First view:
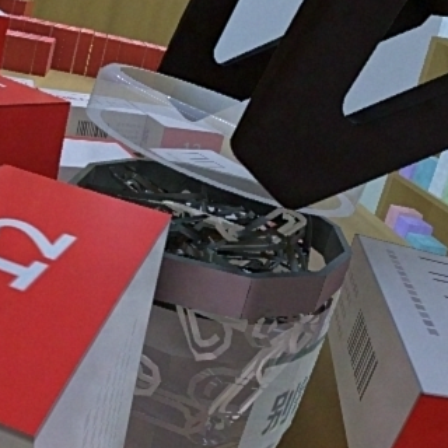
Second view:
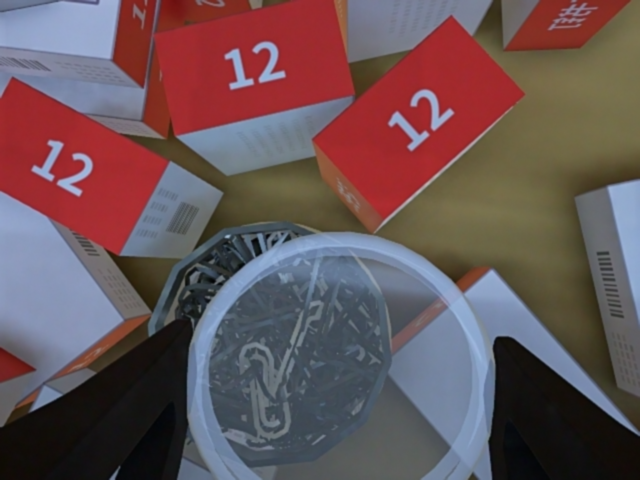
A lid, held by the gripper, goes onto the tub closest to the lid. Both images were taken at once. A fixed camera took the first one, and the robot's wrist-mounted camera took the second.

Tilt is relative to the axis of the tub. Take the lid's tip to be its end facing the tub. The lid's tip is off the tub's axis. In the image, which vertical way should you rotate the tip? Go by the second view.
Down

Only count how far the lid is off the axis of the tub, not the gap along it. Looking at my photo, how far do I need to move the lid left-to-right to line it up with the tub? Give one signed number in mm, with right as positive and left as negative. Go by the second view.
-14.2 mm

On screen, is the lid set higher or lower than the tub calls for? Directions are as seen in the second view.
lower
